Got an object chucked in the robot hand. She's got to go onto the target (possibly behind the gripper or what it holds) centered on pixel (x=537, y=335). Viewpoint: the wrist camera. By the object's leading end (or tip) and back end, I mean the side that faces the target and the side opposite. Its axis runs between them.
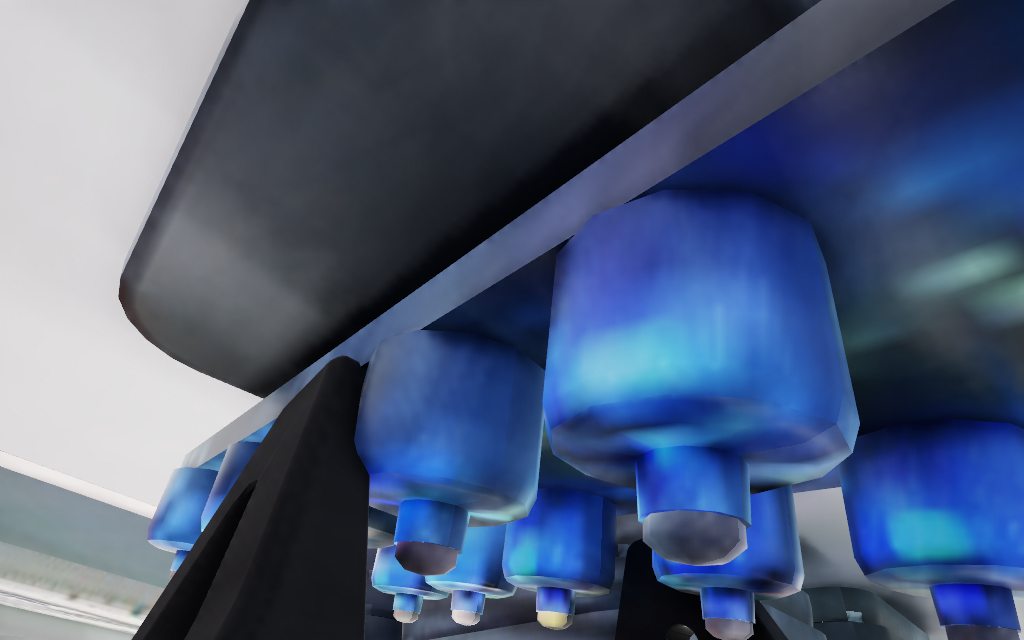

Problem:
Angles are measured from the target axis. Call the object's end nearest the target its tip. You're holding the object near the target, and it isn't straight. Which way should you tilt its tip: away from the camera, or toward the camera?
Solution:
away
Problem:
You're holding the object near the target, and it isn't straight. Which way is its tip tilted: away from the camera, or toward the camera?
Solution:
toward
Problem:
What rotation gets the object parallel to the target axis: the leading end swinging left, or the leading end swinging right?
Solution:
Left
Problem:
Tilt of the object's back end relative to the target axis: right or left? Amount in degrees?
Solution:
3 degrees left
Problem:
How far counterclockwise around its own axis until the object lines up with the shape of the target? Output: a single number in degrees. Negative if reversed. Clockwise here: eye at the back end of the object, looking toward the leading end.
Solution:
0
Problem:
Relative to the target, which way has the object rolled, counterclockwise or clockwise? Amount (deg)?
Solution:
0 degrees
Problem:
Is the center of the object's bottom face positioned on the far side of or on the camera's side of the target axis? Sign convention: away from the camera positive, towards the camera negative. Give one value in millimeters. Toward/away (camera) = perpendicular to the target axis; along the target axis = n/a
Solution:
-0.2
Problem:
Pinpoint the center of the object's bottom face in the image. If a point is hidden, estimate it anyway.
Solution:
(537, 418)
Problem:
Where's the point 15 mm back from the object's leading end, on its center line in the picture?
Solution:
(527, 521)
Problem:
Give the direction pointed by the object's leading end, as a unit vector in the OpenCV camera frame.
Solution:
[0.12, -0.85, 0.52]
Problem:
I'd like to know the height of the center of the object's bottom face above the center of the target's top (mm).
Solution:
16.2
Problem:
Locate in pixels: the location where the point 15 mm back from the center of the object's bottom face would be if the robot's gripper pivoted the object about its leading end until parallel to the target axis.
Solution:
(533, 516)
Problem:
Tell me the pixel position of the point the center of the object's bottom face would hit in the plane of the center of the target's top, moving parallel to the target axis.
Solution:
(541, 334)
